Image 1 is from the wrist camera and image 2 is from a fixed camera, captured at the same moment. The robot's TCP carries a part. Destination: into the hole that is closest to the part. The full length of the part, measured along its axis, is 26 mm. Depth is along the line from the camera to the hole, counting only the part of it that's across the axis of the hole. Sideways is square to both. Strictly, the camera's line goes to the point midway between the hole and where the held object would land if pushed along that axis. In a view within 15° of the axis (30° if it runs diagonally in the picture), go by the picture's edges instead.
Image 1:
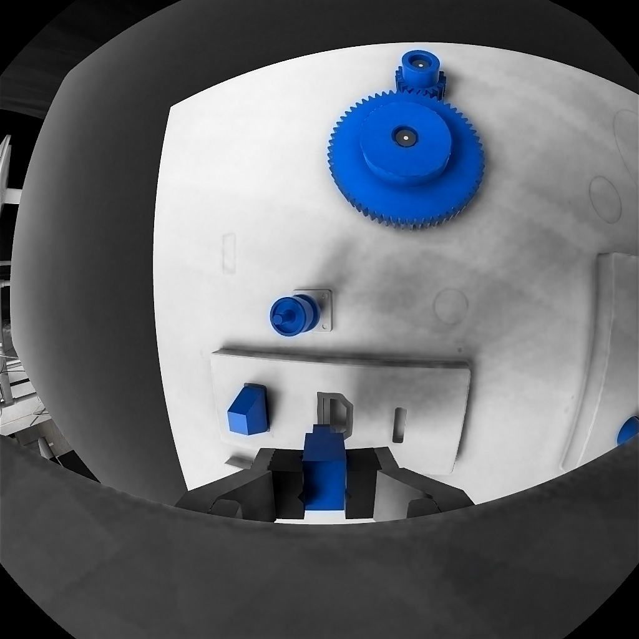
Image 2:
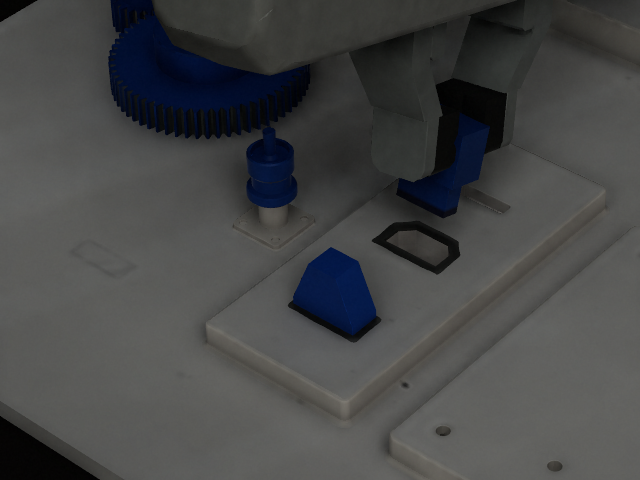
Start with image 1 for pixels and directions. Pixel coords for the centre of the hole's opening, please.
(334,419)
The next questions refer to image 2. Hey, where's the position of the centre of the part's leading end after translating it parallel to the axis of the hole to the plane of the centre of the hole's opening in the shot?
(428,247)
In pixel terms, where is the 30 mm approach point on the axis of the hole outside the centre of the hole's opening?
(421,158)
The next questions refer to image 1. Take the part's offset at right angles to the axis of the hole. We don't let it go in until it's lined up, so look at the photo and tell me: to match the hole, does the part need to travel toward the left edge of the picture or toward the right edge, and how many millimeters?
Toward the left edge, 1.1 mm
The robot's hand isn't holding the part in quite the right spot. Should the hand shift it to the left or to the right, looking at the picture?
It should shift it to the left.
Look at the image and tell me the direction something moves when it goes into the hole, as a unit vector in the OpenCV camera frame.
[0.29, -0.12, 0.95]
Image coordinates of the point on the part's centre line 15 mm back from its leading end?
(324,466)
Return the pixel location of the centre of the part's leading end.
(324,442)
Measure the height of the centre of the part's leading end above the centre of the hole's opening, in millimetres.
15.8
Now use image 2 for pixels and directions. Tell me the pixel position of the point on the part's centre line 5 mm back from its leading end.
(431,186)
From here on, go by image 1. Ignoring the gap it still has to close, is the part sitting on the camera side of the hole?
No
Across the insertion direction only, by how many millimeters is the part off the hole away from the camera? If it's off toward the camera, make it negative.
+2.2 mm
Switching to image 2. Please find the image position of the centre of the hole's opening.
(421,244)
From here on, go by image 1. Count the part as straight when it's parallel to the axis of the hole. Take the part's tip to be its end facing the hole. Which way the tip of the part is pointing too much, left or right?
It points too much to the left.
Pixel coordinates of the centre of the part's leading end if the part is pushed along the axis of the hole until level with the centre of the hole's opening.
(334,423)
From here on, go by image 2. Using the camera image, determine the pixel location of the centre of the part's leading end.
(428,202)
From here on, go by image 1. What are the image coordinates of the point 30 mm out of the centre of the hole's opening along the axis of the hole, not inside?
(312,458)
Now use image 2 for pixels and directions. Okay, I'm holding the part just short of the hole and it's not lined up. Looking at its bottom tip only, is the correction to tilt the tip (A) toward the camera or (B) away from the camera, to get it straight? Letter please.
B
